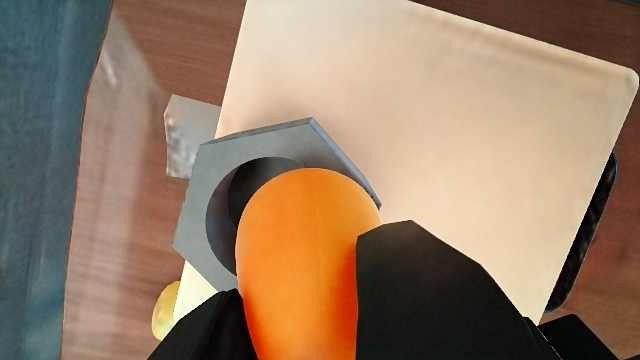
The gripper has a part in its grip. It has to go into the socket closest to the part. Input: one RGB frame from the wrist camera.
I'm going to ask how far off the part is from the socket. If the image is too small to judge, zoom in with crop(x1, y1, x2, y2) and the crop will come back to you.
crop(190, 0, 550, 360)
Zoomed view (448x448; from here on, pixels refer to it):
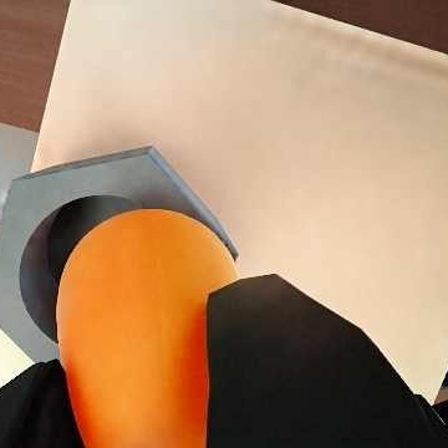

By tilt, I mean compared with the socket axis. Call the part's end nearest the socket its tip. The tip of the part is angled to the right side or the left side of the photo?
It is angled to the left side.

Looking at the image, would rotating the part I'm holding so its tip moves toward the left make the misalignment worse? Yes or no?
Yes

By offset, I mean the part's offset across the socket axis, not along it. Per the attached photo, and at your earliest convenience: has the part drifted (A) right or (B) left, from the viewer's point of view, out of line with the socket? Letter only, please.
A

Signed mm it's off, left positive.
-9.8 mm

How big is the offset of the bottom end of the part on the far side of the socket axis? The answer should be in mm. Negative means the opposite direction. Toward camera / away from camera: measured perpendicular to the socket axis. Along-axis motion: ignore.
-2.4

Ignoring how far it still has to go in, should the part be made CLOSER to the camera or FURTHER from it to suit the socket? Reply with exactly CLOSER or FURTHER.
FURTHER

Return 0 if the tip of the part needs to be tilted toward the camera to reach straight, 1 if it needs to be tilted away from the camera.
1
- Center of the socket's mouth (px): (105, 281)
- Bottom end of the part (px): (151, 288)
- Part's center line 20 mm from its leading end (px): (157, 352)
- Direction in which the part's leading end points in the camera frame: [-0.07, -0.42, 0.91]
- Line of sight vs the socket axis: 19 degrees
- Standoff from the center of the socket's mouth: 5.6 mm
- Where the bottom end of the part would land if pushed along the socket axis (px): (152, 280)
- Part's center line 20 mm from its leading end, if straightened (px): (148, 327)
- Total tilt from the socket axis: 15 degrees
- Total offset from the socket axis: 10.0 mm
